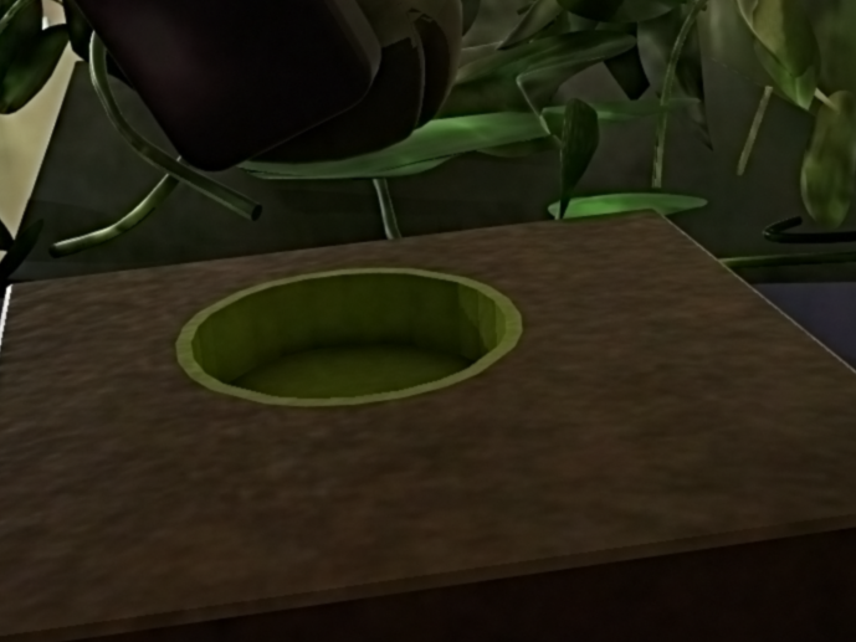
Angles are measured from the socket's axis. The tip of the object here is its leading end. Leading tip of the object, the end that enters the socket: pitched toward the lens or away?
Away
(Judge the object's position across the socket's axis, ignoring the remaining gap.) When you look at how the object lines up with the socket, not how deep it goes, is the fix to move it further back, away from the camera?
No
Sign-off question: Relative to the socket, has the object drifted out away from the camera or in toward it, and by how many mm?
Out away from the camera, 3.5 mm
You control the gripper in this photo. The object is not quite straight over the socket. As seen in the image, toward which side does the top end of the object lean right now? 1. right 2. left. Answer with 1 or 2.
1
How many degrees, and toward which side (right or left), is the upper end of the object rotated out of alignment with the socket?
4° to the right
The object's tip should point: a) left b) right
b
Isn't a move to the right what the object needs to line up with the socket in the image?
Yes
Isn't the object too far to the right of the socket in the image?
No
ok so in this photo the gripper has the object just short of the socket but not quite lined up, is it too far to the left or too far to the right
too far to the left
